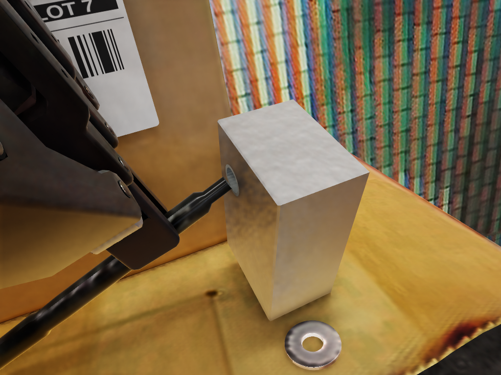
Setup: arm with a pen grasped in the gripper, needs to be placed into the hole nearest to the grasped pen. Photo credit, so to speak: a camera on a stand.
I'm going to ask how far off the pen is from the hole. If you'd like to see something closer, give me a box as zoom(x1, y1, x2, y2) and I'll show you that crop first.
zoom(170, 150, 270, 250)
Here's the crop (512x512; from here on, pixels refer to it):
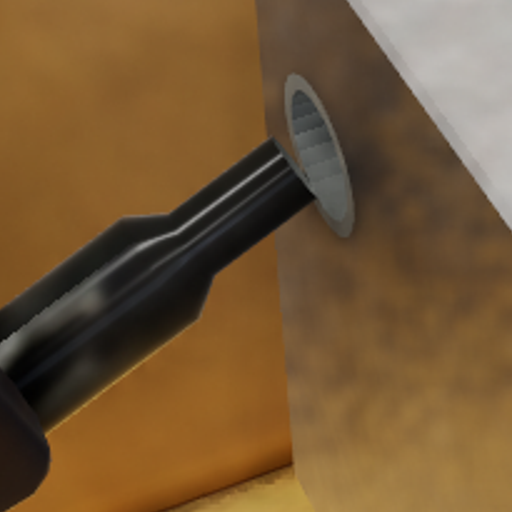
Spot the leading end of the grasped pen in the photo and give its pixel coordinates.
[294, 166]
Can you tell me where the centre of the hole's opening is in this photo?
[318, 155]
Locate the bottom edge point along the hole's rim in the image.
[340, 221]
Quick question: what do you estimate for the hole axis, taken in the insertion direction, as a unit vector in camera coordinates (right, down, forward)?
[0.90, -0.31, 0.30]
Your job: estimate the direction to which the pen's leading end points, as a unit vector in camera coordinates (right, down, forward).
[0.80, -0.60, -0.04]
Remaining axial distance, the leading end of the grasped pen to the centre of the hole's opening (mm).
2.0 mm
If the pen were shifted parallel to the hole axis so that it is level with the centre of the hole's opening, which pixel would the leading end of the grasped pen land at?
[318, 158]
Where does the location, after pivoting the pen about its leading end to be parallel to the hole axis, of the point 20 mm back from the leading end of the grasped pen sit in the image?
[45, 249]
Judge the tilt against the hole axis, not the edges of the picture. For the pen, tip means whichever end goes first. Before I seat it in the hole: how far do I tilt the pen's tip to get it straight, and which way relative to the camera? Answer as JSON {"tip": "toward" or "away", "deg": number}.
{"tip": "away", "deg": 19}
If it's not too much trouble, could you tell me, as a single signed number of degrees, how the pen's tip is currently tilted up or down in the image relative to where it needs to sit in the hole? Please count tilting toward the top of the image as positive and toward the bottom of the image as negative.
+19°
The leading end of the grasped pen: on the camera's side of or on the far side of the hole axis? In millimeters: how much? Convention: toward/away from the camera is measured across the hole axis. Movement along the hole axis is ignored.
far side, 0.2 mm
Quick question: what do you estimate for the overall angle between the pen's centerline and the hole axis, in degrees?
26°
